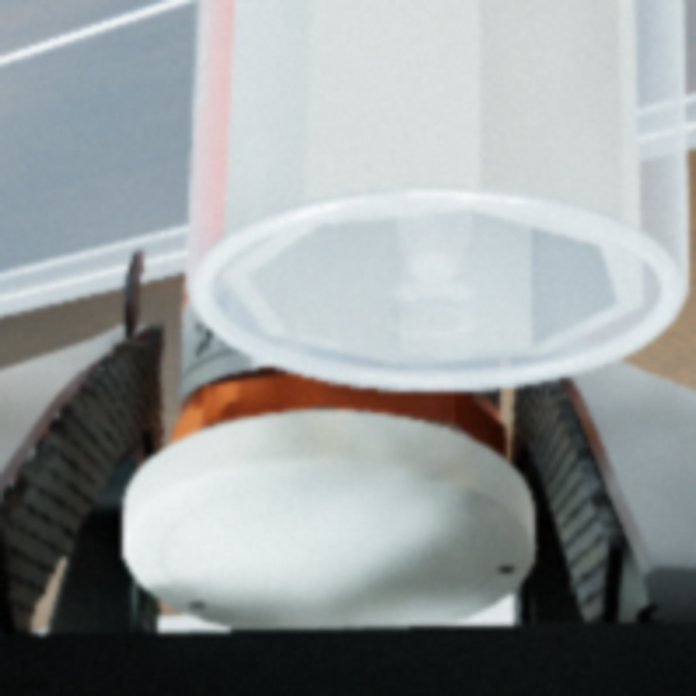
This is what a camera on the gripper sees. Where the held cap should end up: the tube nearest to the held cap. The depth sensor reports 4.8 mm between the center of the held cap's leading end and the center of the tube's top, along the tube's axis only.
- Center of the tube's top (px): (336, 462)
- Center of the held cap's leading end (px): (327, 508)
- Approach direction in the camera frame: [0.06, -0.94, 0.33]
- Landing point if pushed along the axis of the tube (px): (328, 454)
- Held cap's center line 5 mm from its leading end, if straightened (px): (325, 565)
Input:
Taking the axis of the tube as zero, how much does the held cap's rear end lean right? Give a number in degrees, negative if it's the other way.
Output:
1
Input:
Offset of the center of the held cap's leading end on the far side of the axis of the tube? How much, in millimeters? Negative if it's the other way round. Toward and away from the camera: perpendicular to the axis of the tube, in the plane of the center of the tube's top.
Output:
-2.2
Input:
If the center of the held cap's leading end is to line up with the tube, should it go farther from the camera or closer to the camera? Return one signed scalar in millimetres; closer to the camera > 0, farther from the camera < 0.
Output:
-2.2
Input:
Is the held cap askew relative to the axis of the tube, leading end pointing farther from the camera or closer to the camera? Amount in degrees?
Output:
10° farther
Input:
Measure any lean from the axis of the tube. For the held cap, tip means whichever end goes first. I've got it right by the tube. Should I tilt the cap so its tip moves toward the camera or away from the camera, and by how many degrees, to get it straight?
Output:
Tip toward the camera, 10°
